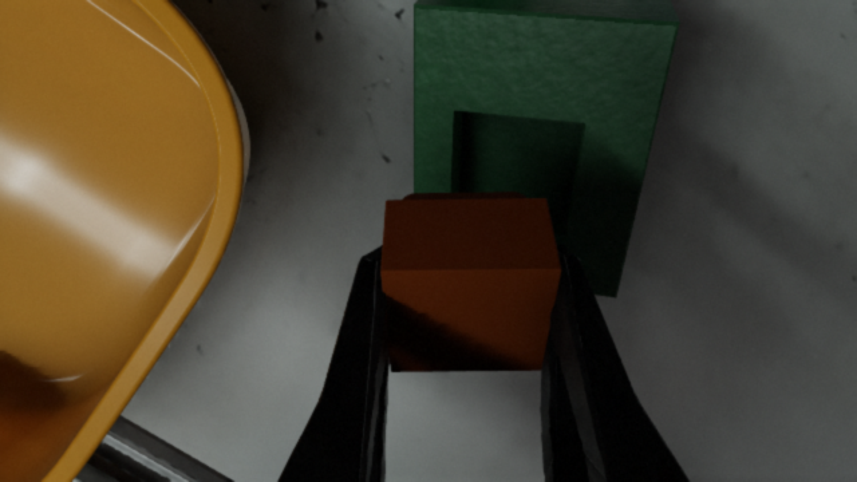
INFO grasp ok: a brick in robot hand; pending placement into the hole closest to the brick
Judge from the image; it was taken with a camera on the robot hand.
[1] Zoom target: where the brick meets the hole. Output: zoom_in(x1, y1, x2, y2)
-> zoom_in(340, 0, 710, 370)
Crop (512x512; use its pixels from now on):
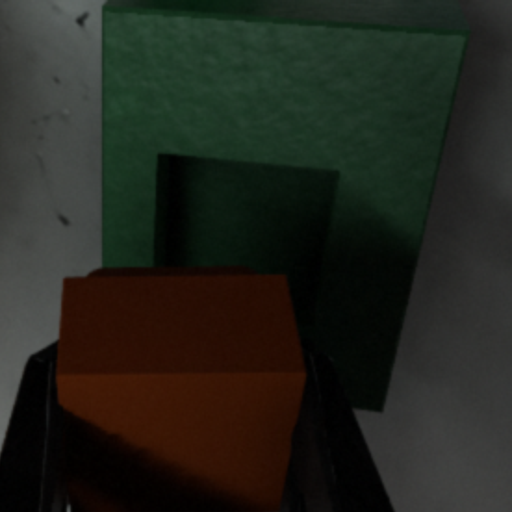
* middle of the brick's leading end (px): [170, 329]
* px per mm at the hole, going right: 5.1
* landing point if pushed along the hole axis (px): [205, 225]
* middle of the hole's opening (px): [238, 243]

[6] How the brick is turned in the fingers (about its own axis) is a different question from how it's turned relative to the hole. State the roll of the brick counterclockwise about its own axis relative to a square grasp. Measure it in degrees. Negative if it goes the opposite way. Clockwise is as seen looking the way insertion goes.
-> 0

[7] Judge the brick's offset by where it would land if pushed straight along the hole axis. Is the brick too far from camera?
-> No

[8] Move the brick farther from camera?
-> Yes

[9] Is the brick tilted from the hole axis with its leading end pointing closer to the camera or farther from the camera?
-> closer

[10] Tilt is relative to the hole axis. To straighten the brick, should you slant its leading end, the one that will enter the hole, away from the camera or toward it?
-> away

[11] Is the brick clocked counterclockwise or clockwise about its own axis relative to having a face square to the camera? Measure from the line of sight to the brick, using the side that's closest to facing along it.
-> clockwise

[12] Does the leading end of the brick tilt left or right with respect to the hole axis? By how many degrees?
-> left, 15 degrees

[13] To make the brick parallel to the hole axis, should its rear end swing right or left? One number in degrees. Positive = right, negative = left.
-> -15
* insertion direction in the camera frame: [0.22, -0.53, 0.82]
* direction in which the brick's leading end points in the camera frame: [0.00, -0.71, 0.71]

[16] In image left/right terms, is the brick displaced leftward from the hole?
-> Yes

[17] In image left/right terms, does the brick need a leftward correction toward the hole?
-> No
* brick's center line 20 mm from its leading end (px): [176, 427]
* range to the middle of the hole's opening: 17.0 cm
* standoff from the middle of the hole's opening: 38.5 mm
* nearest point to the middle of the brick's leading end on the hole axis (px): [211, 351]
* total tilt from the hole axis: 18 degrees
